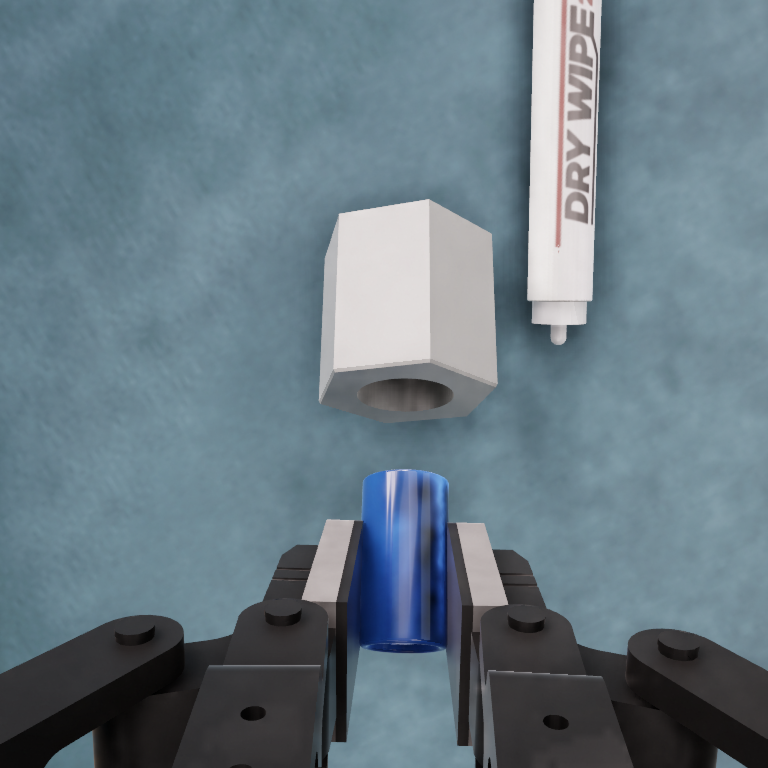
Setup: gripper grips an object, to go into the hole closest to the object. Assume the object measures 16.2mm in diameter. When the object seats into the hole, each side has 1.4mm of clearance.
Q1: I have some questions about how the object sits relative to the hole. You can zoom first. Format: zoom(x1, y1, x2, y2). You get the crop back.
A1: zoom(150, 280, 590, 720)
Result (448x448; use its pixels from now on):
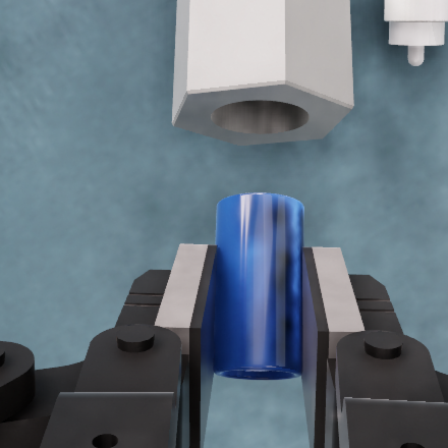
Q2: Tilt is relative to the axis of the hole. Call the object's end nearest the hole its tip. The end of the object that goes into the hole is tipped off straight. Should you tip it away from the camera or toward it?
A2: toward
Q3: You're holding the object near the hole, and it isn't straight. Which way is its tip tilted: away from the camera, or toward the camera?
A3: away
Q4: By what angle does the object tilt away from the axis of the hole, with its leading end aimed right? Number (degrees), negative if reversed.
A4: 1
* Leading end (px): [260, 206]
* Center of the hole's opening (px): [260, 118]
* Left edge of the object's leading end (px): [216, 205]
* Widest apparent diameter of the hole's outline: 98 px
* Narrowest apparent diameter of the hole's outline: 34 px
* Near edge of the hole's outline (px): [260, 100]
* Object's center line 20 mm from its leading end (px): [258, 314]
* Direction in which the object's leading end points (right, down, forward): [0.02, -0.91, 0.41]
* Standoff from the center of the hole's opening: 17 mm
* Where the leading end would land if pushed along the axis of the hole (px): [260, 118]
